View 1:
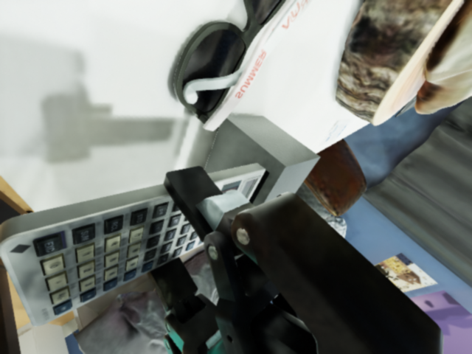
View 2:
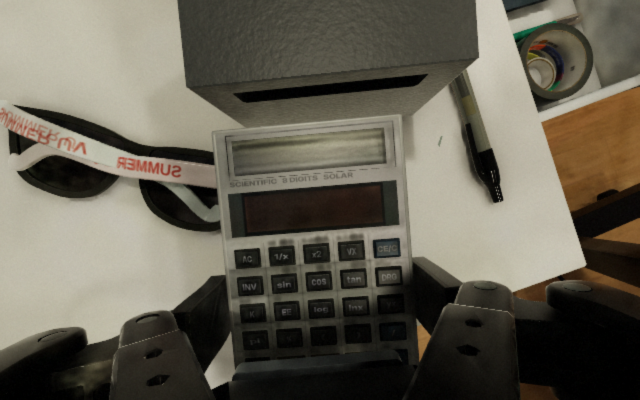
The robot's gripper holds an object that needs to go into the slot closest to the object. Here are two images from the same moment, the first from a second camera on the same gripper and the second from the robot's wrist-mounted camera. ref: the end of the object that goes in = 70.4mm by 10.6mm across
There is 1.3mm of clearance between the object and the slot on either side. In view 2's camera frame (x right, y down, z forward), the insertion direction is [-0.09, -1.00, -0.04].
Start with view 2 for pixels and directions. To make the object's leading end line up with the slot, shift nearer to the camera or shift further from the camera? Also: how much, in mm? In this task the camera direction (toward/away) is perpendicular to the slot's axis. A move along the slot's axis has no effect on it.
3.8 mm further
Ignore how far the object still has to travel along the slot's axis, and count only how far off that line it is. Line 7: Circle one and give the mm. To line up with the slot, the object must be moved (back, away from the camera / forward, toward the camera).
Back, away from the camera, 3.8 mm
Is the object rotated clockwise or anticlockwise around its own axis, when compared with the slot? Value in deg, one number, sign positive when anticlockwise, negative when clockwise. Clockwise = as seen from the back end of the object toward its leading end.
-0.1
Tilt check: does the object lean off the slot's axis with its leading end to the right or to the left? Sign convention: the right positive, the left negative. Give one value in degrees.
0.1
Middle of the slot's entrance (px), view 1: (247, 199)
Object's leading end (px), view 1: (244, 198)
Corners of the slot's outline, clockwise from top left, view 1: (258, 163), (269, 173), (237, 229), (229, 220)
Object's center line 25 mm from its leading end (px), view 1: (221, 207)
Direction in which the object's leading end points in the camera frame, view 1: [0.69, -0.19, 0.70]
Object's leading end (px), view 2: (306, 124)
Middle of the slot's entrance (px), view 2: (329, 89)
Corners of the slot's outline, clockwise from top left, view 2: (232, 93), (428, 73), (418, 86), (243, 103)
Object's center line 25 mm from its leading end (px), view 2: (311, 190)
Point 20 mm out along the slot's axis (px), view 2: (333, 140)
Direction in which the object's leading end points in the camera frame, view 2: [-0.08, -1.00, -0.04]
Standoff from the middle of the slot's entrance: 13.7 mm
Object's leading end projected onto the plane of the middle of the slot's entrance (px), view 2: (303, 88)
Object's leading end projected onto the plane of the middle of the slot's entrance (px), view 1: (254, 194)
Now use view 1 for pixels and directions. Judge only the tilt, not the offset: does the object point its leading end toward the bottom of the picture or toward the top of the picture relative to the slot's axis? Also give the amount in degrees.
0.2 degrees up
